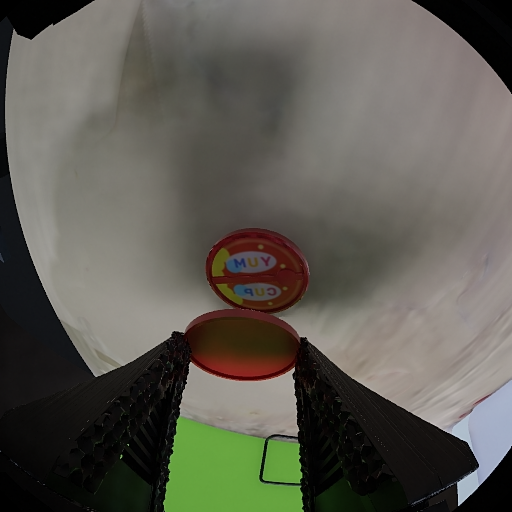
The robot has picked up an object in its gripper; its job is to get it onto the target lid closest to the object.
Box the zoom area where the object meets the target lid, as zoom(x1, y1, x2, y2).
zoom(140, 170, 370, 400)
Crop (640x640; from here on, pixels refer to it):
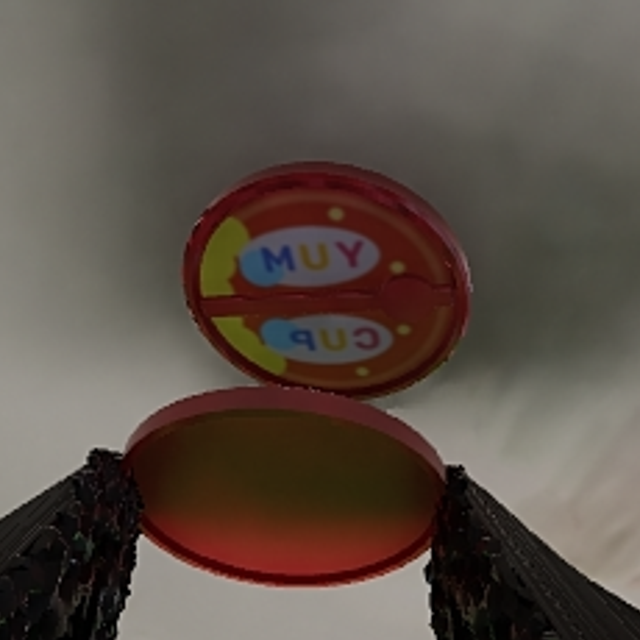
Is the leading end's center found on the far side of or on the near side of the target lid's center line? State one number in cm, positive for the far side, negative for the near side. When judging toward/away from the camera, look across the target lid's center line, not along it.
+1.38
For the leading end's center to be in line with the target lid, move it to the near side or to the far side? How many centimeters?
near side, 1.38 cm
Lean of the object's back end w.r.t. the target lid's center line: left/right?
right
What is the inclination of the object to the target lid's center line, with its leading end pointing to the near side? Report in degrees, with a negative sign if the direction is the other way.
-1
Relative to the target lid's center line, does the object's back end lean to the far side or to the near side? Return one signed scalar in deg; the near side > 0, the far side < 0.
+1
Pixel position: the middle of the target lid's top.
(322, 305)
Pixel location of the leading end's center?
(283, 492)
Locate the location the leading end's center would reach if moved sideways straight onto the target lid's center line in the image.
(290, 439)
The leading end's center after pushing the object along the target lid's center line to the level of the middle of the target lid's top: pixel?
(313, 361)
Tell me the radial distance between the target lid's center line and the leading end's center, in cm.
1.39 cm
